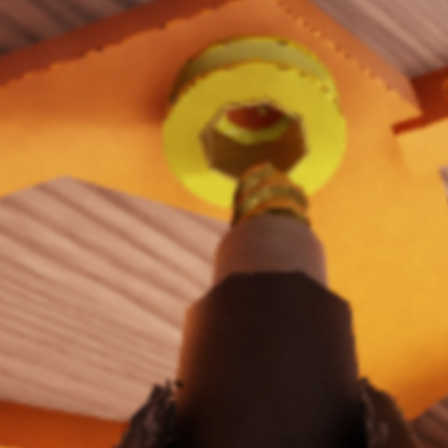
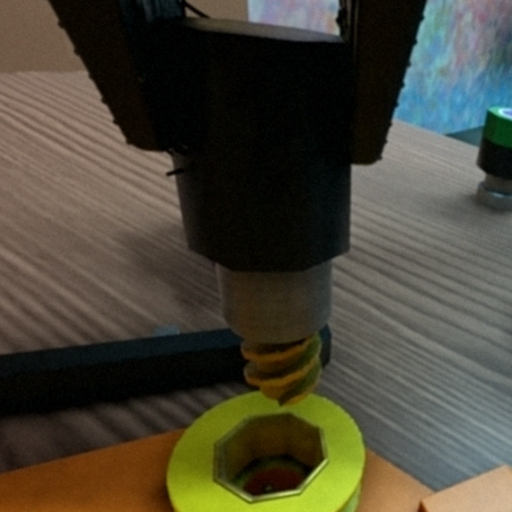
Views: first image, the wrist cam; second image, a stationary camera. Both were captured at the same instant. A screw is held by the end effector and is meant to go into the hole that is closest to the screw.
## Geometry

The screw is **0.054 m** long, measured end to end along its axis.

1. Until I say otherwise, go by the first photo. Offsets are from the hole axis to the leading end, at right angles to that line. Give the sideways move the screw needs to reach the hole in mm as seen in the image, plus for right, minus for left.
-2 mm
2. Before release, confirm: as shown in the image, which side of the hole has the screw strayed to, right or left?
Right
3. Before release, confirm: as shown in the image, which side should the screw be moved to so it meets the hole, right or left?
Left
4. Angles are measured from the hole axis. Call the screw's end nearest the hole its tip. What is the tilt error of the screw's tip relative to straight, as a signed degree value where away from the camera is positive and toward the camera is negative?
+2°
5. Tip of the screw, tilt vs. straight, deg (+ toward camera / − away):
-2°
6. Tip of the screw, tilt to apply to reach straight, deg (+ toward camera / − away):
2°
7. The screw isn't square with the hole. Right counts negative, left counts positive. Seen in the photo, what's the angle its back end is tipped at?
3°
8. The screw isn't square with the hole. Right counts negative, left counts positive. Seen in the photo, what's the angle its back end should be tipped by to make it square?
-3°
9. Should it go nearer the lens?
No
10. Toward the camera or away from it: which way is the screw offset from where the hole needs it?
Toward
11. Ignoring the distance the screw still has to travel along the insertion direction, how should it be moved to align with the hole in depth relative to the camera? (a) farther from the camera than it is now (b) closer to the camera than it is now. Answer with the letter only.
a
